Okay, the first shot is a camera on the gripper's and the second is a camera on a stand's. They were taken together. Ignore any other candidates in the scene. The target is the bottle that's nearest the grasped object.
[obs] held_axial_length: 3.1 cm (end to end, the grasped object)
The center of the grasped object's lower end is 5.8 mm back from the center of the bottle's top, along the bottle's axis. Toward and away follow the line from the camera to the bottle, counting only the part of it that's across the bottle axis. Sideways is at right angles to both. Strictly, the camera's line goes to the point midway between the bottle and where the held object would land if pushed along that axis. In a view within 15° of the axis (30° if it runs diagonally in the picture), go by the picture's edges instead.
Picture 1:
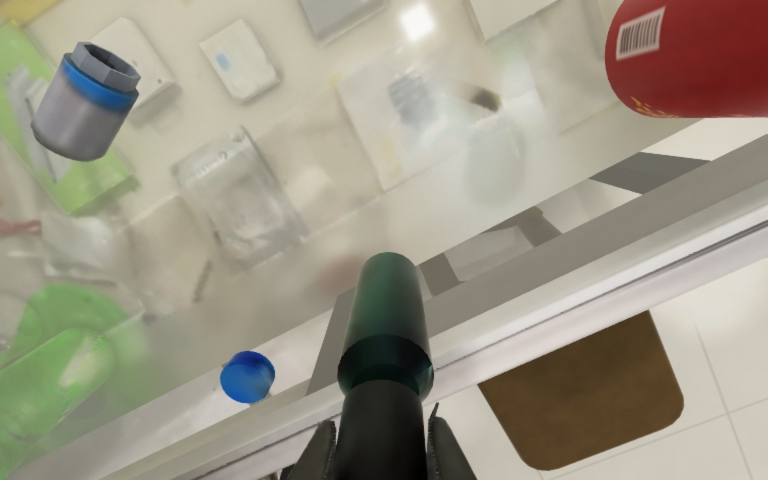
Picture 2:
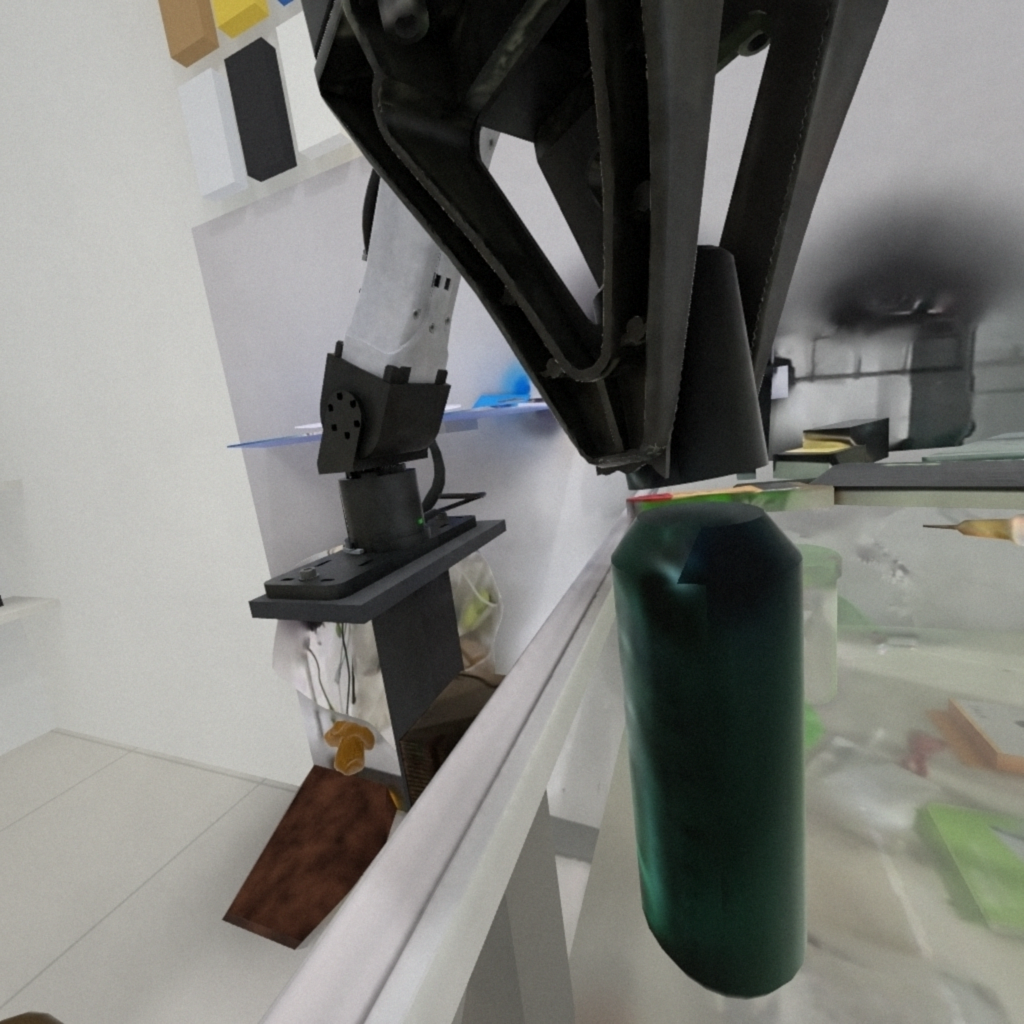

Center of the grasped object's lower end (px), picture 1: [382, 409]
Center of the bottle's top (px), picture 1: [384, 392]
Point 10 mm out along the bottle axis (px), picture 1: [383, 419]
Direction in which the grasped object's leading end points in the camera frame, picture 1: [0.03, -0.43, 0.90]
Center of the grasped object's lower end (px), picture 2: [694, 476]
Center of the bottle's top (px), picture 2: [697, 513]
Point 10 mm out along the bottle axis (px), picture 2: [694, 450]
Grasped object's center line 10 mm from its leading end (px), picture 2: [683, 414]
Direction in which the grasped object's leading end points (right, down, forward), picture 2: [0.21, 0.98, 0.07]
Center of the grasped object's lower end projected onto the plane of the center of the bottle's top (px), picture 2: [696, 512]
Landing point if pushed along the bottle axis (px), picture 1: [383, 393]
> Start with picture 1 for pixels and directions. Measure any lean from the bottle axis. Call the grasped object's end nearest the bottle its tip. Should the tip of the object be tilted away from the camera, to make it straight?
Yes
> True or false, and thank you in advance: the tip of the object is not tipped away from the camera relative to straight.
True
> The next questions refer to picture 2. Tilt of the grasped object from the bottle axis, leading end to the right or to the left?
Right
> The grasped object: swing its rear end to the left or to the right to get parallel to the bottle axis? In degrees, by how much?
Right, 7°
